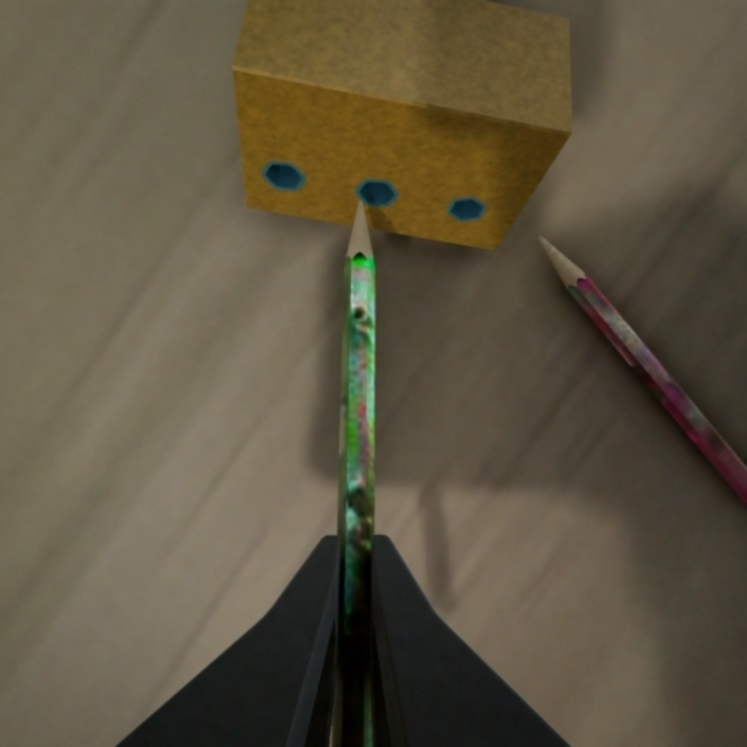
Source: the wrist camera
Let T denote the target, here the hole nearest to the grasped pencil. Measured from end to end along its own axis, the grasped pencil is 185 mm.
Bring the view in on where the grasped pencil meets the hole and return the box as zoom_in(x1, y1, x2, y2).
zoom_in(260, 120, 450, 310)
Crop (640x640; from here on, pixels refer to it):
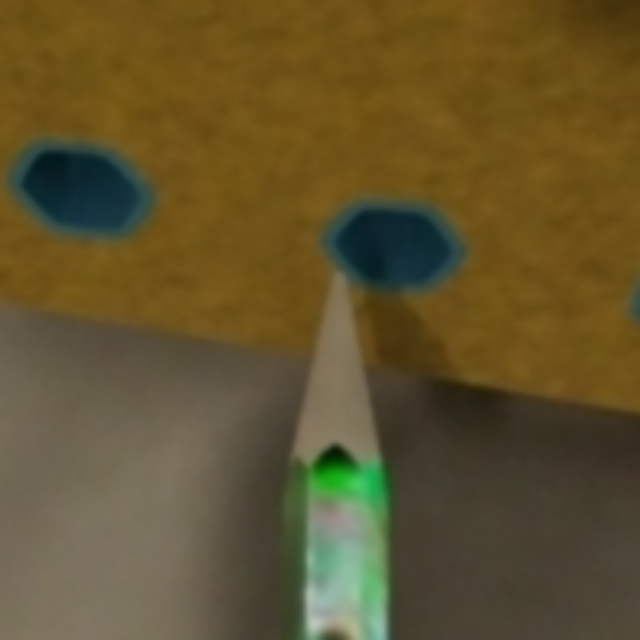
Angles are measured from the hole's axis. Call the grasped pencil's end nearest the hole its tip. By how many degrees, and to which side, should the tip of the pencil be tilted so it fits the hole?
5° to the right
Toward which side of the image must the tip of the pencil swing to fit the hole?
Right
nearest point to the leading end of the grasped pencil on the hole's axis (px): [385, 313]
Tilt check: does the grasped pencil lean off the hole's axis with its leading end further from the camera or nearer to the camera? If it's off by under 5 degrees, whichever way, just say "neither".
neither
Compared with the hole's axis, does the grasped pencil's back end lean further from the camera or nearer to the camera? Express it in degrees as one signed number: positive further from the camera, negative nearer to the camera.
-3
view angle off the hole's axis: 52 degrees
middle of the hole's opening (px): [393, 247]
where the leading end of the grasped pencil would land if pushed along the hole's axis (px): [347, 208]
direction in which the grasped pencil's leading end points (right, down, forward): [0.00, -0.92, 0.39]
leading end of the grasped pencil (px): [338, 275]
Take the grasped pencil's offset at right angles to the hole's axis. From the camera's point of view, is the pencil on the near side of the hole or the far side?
The near side.
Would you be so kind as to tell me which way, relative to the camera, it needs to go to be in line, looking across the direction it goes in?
Away from the camera
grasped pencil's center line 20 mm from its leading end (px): [335, 494]
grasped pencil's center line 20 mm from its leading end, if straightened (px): [309, 499]
